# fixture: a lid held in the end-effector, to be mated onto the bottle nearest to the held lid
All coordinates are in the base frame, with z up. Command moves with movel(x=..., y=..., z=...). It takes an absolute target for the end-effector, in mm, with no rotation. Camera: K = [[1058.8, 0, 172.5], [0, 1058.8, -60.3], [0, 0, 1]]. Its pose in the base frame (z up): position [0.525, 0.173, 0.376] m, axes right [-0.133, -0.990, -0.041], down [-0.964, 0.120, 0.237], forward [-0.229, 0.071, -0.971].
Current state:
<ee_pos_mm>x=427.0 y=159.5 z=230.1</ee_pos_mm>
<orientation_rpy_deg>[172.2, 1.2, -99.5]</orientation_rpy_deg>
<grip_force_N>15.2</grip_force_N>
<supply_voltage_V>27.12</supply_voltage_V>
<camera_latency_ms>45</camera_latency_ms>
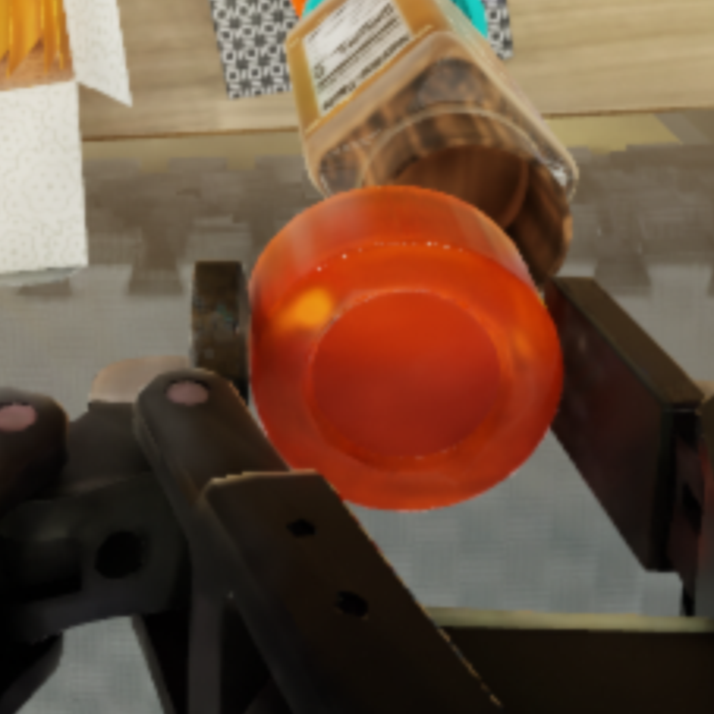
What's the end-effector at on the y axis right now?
159.5 mm
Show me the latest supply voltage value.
27.12 V
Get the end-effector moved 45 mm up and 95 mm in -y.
movel(x=427.0, y=64.5, z=275.1)
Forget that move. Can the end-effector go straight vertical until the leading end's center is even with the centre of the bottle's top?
movel(x=427.0, y=159.5, z=196.0)
